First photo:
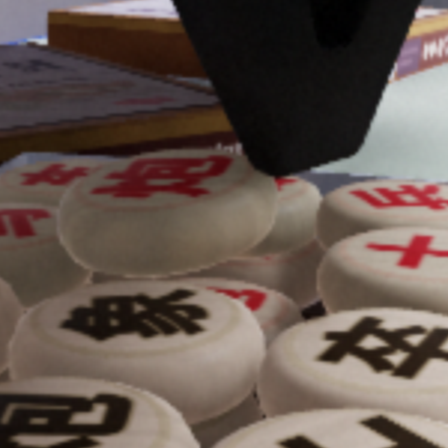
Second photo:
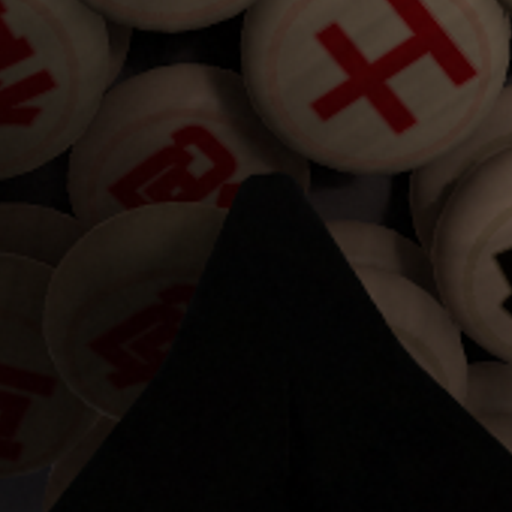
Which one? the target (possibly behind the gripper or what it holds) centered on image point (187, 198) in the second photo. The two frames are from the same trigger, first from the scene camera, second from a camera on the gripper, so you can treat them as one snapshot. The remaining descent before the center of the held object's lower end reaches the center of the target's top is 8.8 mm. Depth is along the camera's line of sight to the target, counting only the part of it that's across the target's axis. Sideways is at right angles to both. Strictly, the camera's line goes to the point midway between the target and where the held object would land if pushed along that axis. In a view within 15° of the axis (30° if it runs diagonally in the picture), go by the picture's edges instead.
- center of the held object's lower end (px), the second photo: [181, 286]
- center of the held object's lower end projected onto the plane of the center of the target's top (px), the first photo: [172, 311]
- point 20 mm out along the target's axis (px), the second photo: [180, 331]
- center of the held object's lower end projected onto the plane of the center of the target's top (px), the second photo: [184, 231]
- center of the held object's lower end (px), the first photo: [171, 240]
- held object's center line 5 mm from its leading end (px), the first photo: [166, 201]

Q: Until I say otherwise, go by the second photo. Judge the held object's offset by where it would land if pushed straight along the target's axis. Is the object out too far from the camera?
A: Yes

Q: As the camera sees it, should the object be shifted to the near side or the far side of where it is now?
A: the near side

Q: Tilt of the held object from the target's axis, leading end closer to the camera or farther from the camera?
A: closer

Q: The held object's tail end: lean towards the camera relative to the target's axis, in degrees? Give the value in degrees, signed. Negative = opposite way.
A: -8.2
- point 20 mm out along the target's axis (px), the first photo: [203, 145]
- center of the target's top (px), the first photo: [201, 305]

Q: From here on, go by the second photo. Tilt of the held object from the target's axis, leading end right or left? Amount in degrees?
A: left, 0.5°
